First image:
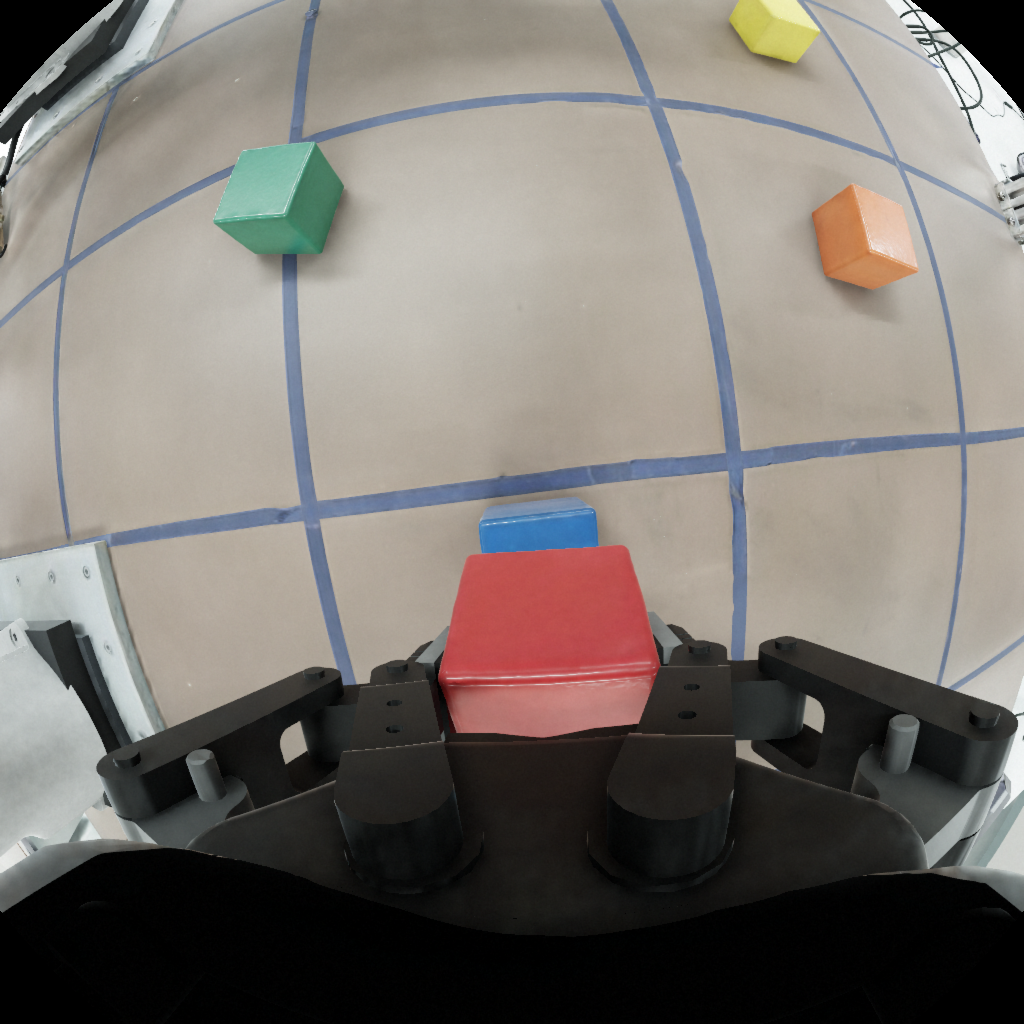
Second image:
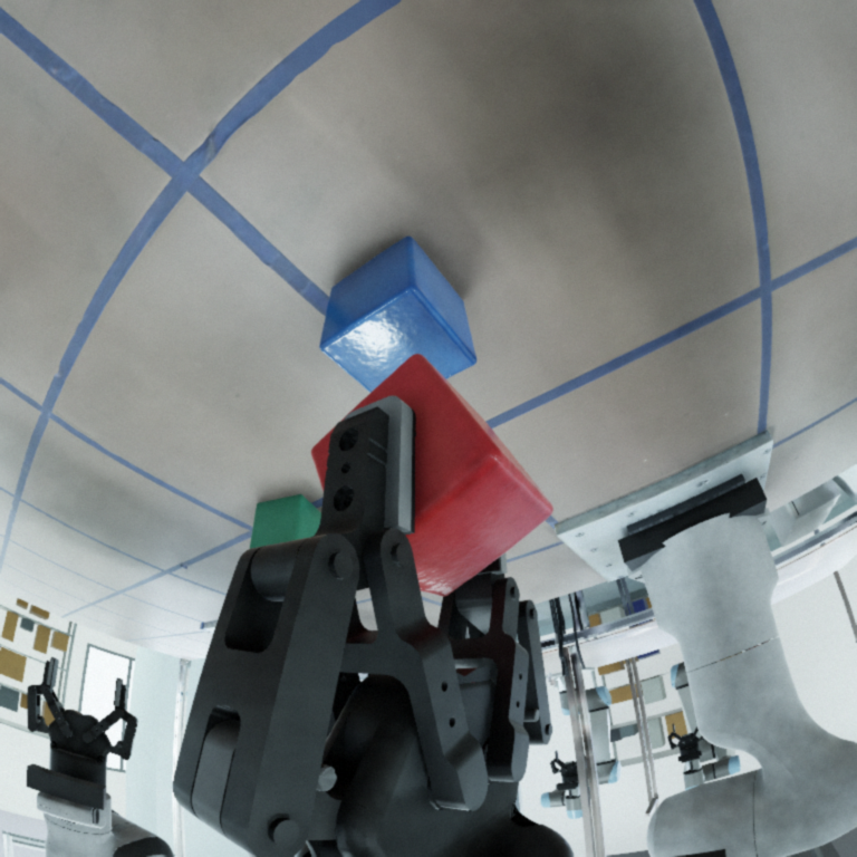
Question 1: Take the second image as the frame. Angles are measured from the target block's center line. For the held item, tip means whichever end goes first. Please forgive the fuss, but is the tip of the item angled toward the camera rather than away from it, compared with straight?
No

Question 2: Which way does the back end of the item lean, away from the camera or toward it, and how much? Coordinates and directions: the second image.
Toward the camera, 8 degrees.

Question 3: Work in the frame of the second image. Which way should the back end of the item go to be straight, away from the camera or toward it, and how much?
Away from the camera, 8 degrees.

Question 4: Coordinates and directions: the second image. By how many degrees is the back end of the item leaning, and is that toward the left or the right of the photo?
20°, toward the right.

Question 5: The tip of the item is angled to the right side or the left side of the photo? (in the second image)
It is angled to the left side.

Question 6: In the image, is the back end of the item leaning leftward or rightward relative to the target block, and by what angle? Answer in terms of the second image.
Rightward, 20°
